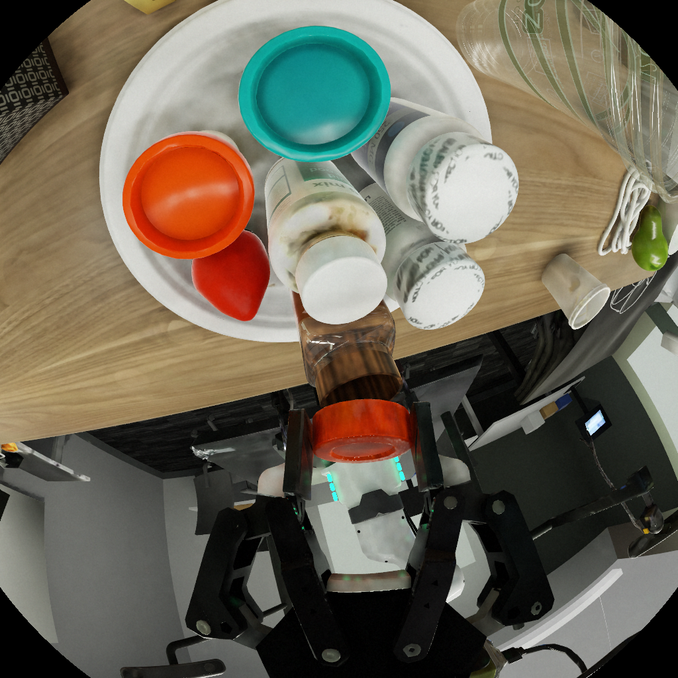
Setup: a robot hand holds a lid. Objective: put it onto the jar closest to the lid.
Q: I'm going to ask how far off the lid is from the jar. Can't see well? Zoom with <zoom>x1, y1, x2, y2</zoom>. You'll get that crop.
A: <zoom>280, 350, 430, 500</zoom>
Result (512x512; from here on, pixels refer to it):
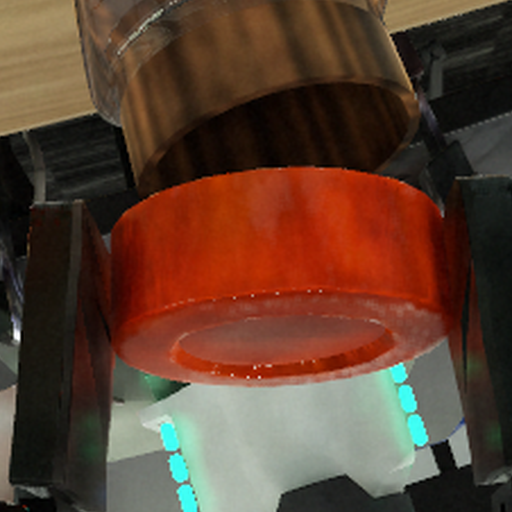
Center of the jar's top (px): (282, 160)
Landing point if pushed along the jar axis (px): (265, 203)
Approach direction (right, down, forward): [-0.25, -0.75, 0.61]
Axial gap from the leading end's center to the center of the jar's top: 5 mm
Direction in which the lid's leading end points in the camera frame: [-0.02, -0.78, 0.62]
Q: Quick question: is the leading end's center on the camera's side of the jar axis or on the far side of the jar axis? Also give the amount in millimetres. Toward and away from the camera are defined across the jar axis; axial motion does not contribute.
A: Far side, 11 mm
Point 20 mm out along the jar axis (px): (331, 305)
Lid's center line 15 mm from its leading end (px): (283, 347)
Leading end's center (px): (276, 239)
